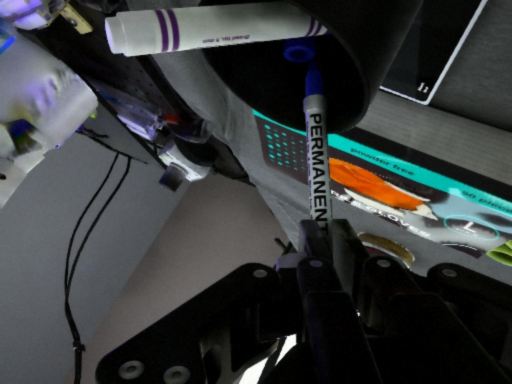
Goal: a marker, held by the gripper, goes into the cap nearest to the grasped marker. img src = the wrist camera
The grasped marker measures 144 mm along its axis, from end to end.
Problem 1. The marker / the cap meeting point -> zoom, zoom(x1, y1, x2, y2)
zoom(260, 20, 370, 130)
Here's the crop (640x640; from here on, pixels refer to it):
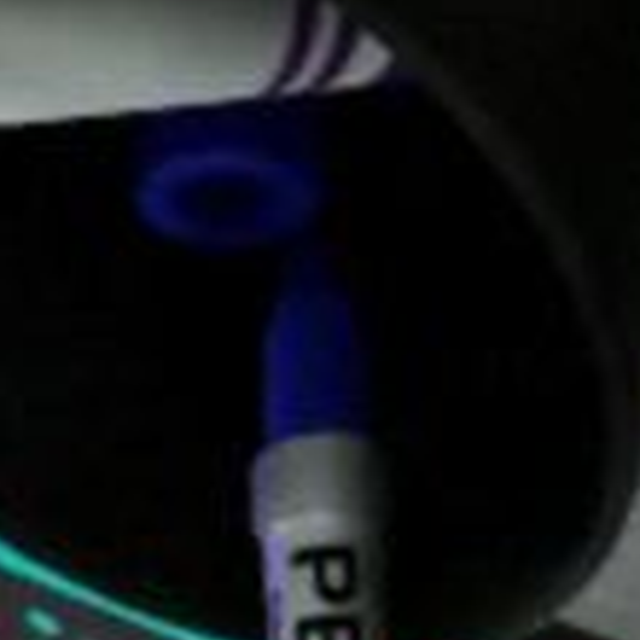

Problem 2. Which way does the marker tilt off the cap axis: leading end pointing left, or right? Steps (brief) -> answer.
Leading end at [307, 233]
30 mm back along its center line: [324, 544]
If it were straight, that would be at [289, 561]
The difference has a component of 33.0 px right
At about 12.03 px/mm, that's 33.0 / 12.03 = 2.7 mm
Its rear end leans asin(2.7 / 30) = 5° that way, so its leading end points left
So: Left

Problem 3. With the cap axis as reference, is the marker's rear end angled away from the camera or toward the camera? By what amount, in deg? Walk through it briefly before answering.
Leading end at [307, 233]
30 mm back along its center line: [324, 544]
If it were straight, that would be at [289, 561]
The difference has a component of 14.6 px toward the camera
At about 4.51 px/mm, that's 14.6 / 4.51 = 3.2 mm
Its rear end leans asin(3.2 / 30) = 6° that way, so its leading end points away from the camera
So: Toward, 6 degrees

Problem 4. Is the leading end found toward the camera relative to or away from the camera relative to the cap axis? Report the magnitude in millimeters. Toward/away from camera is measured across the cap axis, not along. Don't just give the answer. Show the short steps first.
Leading end at [307, 233], cap at [224, 203]
Gap along the axis ≈ 3.3 mm
Pushed straight in, it lands at [309, 198]
Its miss has a component of 6.5 px toward the camera
Scale that way ≈ 6.04 px/mm
Offset = 6.5 / 6.04 = 1.1 mm
So: Toward, 1.1 mm

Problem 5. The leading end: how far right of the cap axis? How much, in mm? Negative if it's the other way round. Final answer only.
7.4

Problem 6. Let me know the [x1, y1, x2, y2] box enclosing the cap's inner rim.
[170, 174, 278, 230]

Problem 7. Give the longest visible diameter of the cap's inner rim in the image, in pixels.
109 px

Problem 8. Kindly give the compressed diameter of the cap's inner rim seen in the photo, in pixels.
57 px

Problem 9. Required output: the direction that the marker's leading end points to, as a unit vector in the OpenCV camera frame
[0.00, -0.96, 0.29]

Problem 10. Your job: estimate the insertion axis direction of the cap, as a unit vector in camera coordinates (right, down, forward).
[0.08, -0.98, 0.17]

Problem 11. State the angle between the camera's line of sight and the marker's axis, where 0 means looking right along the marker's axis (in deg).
55 degrees
